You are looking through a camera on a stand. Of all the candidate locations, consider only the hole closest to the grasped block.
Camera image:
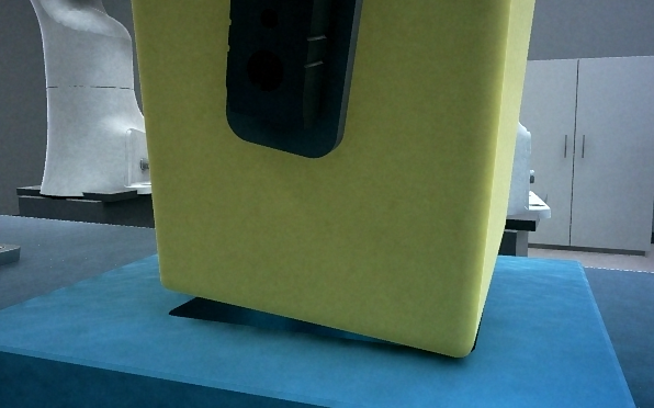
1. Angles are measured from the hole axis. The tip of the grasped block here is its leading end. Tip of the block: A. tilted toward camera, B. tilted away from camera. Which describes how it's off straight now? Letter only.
B
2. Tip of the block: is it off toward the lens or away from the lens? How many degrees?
Away from the lens, 12°
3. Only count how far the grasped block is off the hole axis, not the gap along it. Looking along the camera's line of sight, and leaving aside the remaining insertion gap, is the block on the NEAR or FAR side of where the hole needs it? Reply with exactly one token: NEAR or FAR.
NEAR
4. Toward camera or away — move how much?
5.9 mm away from the camera.
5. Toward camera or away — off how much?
5.9 mm toward the camera.
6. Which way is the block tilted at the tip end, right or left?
Left
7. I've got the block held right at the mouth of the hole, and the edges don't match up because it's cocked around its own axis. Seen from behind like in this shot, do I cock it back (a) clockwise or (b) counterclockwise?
b
